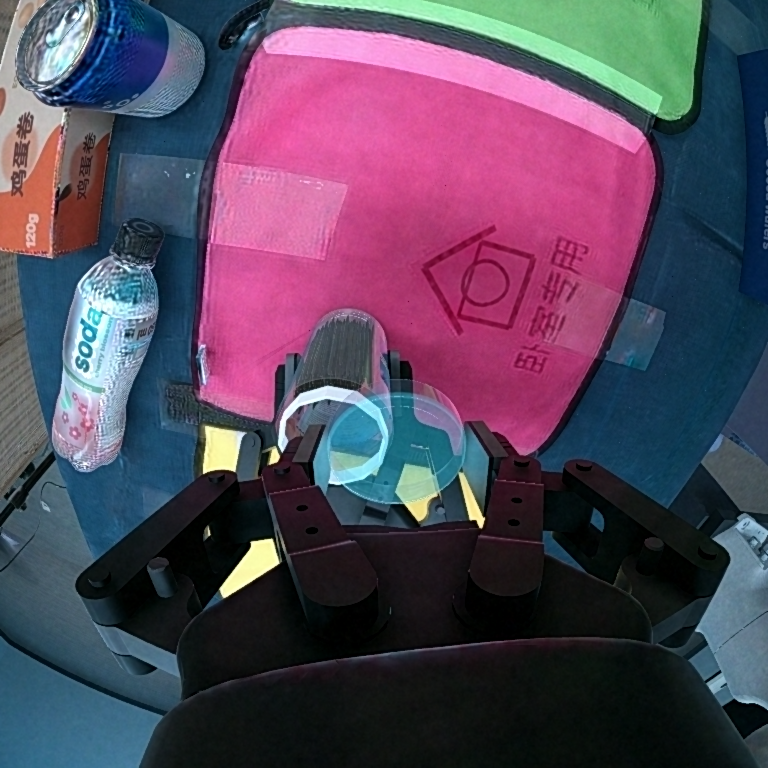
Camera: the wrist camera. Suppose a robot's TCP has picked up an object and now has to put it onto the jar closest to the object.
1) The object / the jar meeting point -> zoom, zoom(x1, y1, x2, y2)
zoom(150, 250, 580, 680)
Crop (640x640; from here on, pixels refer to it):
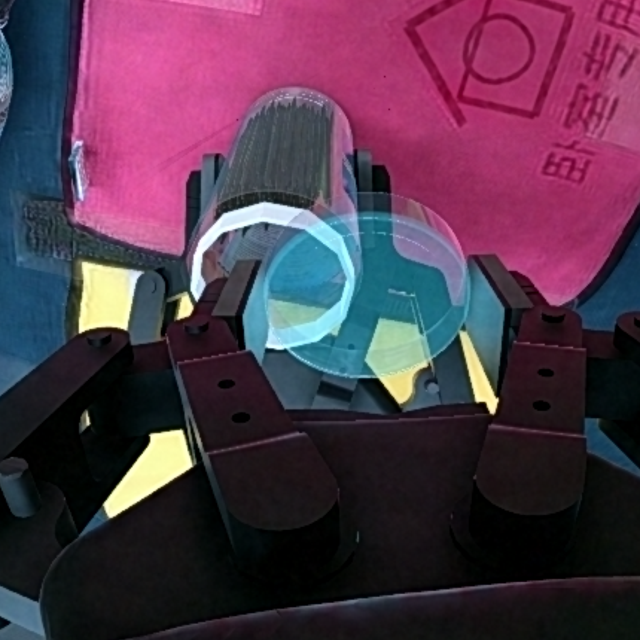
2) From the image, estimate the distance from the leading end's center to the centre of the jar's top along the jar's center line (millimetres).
5.7 mm
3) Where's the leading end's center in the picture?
(365, 278)
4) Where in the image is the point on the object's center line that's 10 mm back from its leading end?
(367, 301)
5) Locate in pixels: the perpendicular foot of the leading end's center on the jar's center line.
(269, 301)
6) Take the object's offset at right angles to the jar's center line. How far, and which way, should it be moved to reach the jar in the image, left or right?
26.6 mm left
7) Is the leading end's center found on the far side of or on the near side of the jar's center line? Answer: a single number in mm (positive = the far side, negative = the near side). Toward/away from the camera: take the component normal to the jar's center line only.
-9.6
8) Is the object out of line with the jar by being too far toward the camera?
Yes
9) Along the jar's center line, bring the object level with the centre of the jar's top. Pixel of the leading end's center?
(365, 267)
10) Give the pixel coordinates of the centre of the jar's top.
(270, 289)
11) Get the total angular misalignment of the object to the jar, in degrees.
0 degrees
